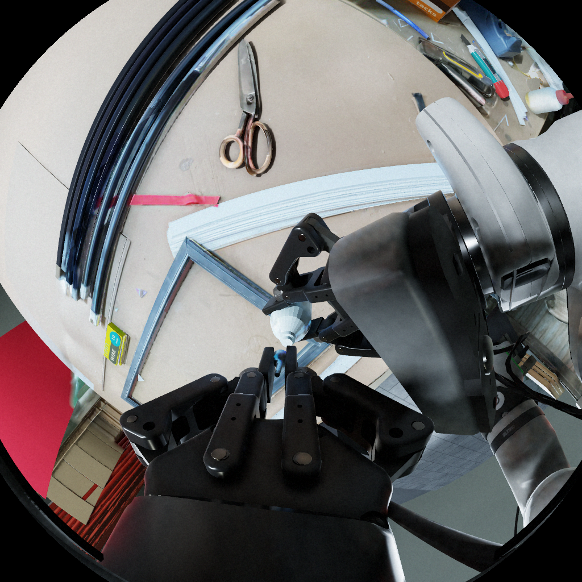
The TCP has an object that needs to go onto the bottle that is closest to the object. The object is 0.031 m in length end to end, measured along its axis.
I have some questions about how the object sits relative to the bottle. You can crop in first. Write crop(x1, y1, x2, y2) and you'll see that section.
crop(230, 300, 330, 400)
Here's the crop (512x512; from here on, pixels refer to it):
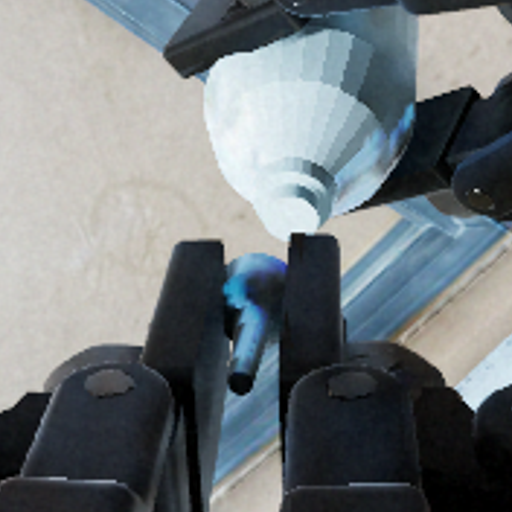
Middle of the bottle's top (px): x=290, y=219
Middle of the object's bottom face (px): x=258, y=297
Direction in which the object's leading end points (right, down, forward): [0.04, -0.02, 1.00]

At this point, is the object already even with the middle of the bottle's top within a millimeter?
No
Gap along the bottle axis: 28.2 mm
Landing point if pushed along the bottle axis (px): x=275, y=184
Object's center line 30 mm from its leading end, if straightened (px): x=234, y=453

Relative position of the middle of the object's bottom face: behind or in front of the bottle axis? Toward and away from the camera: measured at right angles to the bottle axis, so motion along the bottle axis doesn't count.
In front

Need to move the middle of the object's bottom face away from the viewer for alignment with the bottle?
Yes

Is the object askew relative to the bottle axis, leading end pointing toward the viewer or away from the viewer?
Away

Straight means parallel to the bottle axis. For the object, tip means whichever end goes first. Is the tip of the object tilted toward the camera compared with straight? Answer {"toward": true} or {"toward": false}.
{"toward": false}
